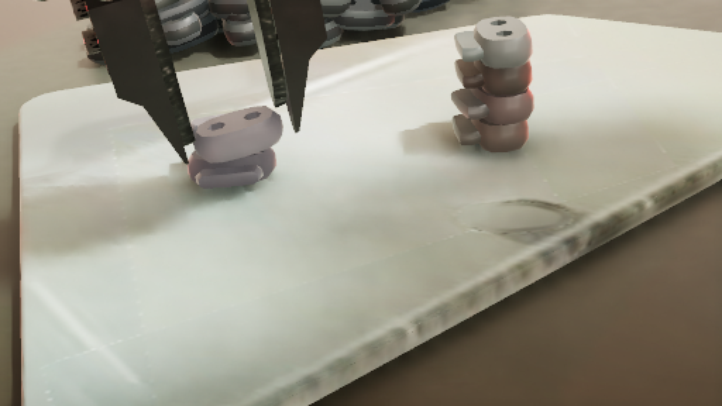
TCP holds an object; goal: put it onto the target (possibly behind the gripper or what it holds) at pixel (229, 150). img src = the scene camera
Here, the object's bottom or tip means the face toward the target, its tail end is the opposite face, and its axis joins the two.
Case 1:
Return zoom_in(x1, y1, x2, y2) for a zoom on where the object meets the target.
zoom_in(150, 40, 330, 220)
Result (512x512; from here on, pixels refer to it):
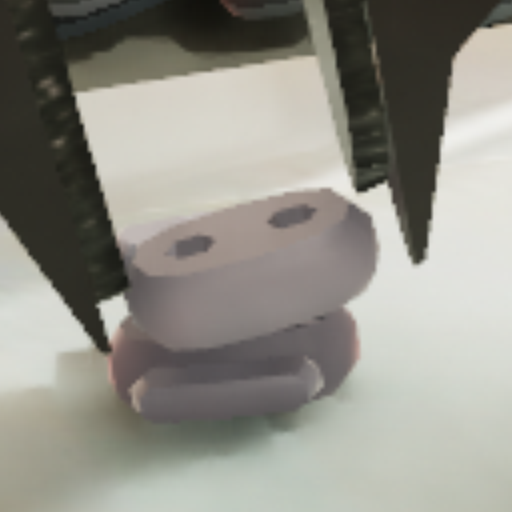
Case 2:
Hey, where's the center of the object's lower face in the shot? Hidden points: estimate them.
[262, 305]
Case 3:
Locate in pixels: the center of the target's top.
[228, 313]
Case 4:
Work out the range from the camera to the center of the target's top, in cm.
37.6 cm
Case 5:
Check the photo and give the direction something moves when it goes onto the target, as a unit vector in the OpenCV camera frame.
[0.10, 0.91, 0.40]
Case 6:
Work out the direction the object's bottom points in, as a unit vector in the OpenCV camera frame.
[0.21, 0.86, 0.46]
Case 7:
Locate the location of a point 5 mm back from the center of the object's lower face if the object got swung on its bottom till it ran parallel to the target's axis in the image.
[254, 251]
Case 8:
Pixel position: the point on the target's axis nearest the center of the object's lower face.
[224, 286]
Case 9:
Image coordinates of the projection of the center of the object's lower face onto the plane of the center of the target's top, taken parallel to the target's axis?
[266, 333]
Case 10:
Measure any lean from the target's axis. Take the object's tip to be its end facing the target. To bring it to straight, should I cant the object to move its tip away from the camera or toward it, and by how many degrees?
Tip toward the camera, 3°
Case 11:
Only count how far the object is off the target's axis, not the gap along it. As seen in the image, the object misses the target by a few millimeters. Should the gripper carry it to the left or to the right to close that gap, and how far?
To the left, 3 mm
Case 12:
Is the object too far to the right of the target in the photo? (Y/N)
Y
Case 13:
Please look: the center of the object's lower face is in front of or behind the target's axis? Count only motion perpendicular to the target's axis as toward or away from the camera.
in front
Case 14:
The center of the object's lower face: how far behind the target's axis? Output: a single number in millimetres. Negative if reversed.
-6
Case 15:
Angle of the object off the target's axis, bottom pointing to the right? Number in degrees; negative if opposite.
+7
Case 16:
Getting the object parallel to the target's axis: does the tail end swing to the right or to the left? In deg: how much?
7 deg right
